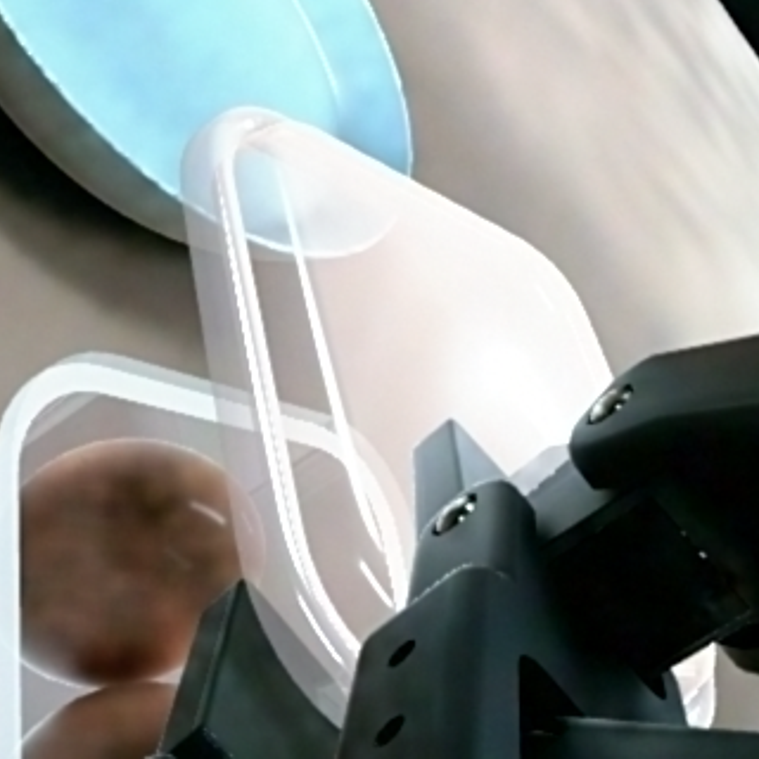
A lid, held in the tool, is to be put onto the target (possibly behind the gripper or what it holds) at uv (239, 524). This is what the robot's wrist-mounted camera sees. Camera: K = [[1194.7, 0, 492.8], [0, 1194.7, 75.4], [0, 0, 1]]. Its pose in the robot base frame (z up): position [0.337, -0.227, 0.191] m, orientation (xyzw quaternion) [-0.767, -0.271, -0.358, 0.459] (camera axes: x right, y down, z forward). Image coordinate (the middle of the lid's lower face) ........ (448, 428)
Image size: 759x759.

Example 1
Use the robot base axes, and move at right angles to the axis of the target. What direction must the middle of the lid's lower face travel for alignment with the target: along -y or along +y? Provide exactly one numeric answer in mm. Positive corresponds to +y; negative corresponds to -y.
-4.7
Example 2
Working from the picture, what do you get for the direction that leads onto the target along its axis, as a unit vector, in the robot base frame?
[0.00, 0.00, -1.00]
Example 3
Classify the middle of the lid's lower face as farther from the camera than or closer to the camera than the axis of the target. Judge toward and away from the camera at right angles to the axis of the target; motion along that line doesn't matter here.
Farther
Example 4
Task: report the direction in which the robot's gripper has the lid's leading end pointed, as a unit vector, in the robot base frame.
[0.08, -0.06, -1.00]
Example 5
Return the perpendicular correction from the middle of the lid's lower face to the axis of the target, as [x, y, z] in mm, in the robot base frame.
[-5.5, -4.7, 0.0]
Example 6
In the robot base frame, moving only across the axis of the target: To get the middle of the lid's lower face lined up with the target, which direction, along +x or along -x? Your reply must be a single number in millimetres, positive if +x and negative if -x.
-5.5
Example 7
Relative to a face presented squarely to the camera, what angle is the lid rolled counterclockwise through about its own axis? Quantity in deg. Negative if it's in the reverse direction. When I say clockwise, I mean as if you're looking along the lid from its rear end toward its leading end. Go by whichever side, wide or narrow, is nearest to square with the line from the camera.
-30
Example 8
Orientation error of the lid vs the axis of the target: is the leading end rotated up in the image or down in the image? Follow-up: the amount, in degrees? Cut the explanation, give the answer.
6° down
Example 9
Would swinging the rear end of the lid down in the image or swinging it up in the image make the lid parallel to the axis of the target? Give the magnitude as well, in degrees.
6° down
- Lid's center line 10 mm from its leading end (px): (495, 396)
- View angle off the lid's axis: 62°
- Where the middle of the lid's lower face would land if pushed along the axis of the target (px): (268, 523)
